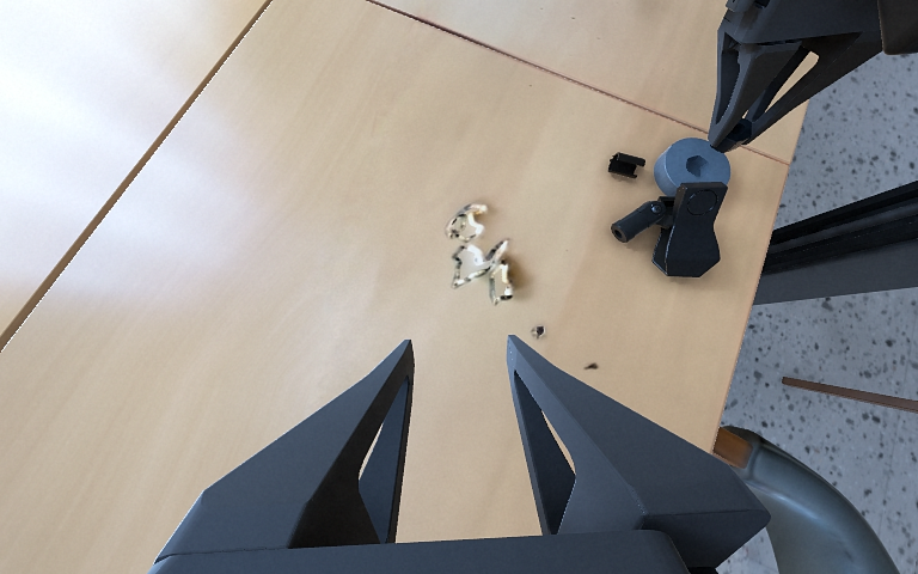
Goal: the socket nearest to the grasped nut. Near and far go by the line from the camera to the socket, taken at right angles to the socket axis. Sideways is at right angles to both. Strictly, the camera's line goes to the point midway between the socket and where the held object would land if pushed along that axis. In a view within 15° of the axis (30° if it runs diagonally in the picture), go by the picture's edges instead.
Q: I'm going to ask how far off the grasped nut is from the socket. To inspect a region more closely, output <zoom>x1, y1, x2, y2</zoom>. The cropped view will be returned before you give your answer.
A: <zoom>650, 90, 770, 210</zoom>
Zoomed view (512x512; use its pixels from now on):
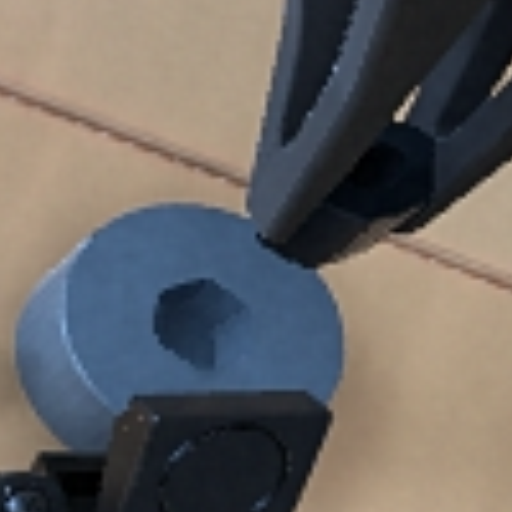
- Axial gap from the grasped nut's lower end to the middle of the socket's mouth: 30.9 mm
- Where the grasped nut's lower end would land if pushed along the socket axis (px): (182, 319)
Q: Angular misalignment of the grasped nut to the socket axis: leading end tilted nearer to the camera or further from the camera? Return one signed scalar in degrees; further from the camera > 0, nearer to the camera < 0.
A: 13
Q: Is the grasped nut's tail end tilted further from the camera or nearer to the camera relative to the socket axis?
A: Nearer
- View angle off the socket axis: 50°
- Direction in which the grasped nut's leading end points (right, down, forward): [0.24, 0.12, 0.96]
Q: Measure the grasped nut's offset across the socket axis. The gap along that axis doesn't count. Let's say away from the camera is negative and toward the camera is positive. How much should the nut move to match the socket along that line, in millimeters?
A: -3.0 mm
